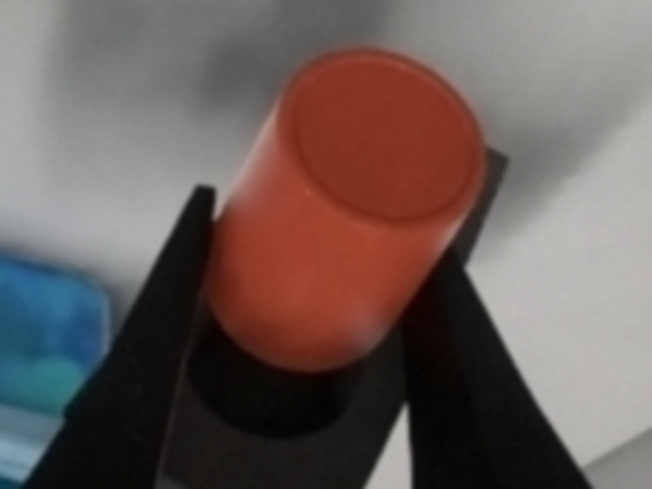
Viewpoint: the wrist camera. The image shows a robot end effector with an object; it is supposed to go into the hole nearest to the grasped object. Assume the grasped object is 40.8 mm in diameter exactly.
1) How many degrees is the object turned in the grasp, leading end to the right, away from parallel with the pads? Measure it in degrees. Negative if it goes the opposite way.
-1
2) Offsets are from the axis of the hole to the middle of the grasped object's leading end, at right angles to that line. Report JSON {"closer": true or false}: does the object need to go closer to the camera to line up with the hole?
{"closer": true}
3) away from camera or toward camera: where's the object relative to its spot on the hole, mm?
away from camera, 5 mm
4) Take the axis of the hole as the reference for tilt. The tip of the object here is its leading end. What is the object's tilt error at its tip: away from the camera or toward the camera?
The tip is off by 11° away from the camera.
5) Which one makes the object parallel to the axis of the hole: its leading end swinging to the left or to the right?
Right
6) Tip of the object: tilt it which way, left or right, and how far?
4° to the right
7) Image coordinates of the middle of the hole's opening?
(274, 353)
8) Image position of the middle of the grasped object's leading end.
(304, 273)
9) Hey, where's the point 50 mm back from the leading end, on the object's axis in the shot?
(380, 144)
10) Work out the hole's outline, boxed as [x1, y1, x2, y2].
[182, 277, 362, 438]
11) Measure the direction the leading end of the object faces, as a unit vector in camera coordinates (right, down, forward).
[-0.27, 0.52, 0.81]
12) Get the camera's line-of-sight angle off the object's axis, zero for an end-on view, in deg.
25°
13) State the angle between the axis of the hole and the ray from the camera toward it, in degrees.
29°
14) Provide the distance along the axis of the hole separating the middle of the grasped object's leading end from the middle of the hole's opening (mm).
27 mm
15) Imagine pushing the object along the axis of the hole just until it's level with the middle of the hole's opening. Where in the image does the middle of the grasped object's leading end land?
(280, 336)
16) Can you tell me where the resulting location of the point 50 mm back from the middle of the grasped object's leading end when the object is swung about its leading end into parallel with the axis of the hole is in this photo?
(375, 90)
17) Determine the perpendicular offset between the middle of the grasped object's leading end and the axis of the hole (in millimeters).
5 mm
